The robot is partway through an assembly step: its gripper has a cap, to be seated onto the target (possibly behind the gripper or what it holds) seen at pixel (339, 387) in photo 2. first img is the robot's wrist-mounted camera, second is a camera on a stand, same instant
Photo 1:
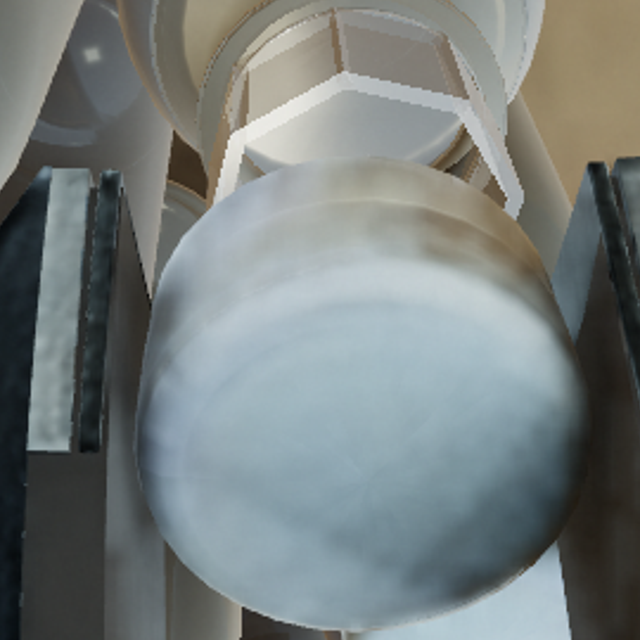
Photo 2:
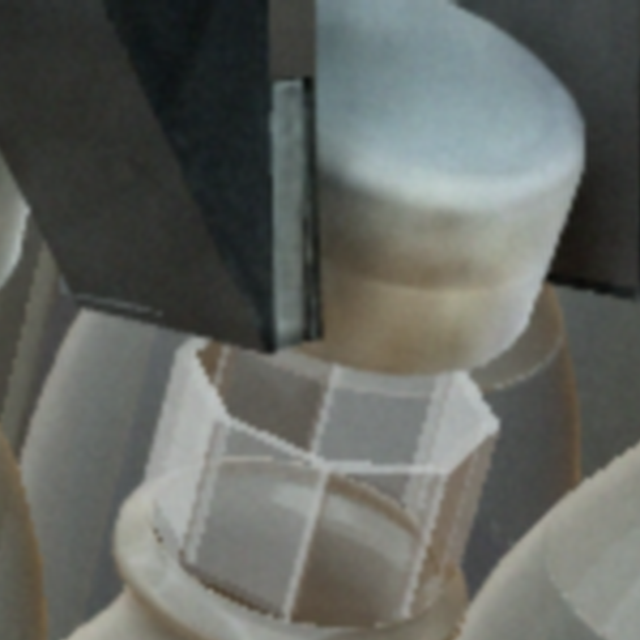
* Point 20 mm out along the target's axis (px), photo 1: (387, 367)
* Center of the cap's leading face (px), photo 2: (339, 258)
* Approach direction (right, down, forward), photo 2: [-0.23, 0.82, 0.52]
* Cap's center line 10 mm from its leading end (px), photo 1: (361, 411)
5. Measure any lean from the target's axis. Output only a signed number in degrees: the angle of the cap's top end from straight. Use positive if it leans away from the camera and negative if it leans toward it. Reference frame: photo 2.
-3
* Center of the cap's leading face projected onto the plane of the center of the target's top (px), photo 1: (346, 279)
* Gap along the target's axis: 8.6 mm
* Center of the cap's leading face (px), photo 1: (353, 339)
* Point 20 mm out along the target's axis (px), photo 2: (397, 176)
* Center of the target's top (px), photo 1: (364, 219)
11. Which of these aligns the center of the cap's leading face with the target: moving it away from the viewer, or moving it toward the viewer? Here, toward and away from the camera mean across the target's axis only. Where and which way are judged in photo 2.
Toward
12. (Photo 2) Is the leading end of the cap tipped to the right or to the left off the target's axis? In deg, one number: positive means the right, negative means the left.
-4
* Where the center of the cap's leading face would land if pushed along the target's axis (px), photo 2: (315, 348)
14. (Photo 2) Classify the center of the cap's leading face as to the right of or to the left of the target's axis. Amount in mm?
2.8 mm left
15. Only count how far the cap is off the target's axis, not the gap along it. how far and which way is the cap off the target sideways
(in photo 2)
2.8 mm left
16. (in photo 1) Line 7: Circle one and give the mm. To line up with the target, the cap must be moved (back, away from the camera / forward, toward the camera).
Forward, toward the camera, 5.7 mm
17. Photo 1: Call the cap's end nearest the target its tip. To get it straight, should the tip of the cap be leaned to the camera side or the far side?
Lean it 5° to the camera side.
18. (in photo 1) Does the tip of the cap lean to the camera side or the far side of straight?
It leans to the far side, by 5°.
